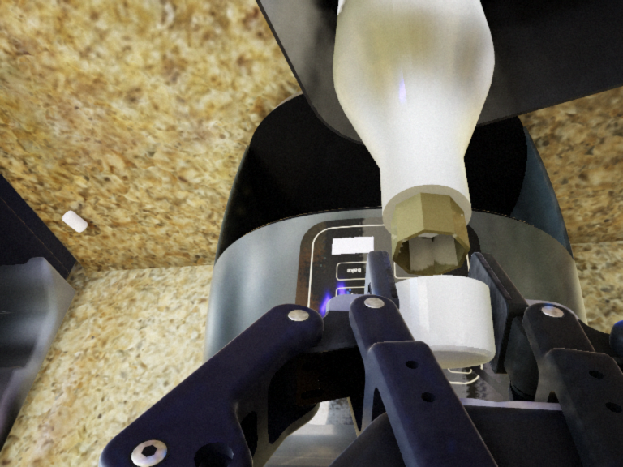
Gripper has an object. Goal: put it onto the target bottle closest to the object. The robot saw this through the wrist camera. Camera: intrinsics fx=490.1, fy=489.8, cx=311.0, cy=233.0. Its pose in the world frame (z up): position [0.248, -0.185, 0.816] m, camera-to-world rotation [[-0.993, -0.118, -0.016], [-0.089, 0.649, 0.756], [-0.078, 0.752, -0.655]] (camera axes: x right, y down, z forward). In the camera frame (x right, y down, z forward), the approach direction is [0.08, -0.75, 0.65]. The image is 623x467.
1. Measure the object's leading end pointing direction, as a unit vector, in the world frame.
[0.06, -0.26, -0.96]
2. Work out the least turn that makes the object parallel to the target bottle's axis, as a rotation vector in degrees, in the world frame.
[15, 4, 0]
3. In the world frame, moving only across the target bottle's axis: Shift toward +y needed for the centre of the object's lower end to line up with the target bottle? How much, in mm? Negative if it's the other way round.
2.7
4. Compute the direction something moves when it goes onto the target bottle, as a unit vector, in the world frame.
[0.00, 0.00, -1.00]
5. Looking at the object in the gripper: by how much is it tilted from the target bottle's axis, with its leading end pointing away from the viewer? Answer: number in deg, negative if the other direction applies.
-15.4
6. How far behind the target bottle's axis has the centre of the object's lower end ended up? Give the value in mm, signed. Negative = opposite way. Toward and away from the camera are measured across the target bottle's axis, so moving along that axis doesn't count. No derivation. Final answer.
-2.7
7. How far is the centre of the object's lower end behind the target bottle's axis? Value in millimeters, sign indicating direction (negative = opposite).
-2.7
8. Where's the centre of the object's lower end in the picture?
(435, 293)
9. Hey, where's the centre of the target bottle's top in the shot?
(430, 254)
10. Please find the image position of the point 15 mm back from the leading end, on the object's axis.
(439, 342)
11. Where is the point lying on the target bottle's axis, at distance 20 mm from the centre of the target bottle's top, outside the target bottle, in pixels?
(435, 305)
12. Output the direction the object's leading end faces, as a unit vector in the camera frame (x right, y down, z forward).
[0.04, -0.90, 0.43]
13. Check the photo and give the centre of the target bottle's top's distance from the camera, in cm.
16.7 cm
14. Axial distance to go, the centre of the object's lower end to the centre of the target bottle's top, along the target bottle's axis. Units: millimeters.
17.5 mm
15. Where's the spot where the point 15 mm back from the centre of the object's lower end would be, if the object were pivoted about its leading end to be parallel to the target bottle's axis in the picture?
(440, 337)
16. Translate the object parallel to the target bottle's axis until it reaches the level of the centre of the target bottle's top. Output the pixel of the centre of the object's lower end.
(431, 248)
